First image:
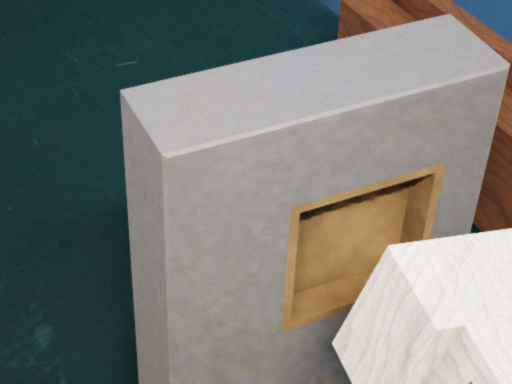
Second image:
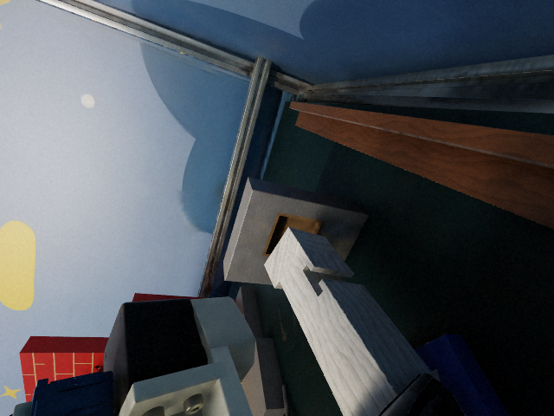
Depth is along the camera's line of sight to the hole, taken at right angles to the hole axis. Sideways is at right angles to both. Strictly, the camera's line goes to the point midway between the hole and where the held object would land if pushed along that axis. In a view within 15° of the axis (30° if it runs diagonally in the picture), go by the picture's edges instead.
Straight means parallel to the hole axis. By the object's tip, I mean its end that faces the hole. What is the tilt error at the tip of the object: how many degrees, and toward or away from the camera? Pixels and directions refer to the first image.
6° toward the camera
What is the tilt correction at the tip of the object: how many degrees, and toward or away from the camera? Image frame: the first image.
6° away from the camera
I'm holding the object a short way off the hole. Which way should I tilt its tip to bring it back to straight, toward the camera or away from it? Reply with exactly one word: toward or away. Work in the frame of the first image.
away
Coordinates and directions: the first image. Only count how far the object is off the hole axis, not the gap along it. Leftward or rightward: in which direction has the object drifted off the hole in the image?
Rightward
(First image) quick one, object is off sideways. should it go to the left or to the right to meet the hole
to the left
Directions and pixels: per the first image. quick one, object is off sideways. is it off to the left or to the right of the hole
to the right
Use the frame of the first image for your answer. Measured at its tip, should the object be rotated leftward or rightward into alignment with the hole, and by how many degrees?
Leftward, 8°
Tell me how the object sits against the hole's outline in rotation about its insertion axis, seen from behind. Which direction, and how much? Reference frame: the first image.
Clockwise, 11 degrees
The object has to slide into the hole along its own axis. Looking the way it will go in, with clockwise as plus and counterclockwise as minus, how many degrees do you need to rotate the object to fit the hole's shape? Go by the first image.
-11°
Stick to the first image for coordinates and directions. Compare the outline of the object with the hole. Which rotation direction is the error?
Clockwise
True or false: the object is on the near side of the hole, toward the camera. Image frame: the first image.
True
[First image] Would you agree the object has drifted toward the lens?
Yes
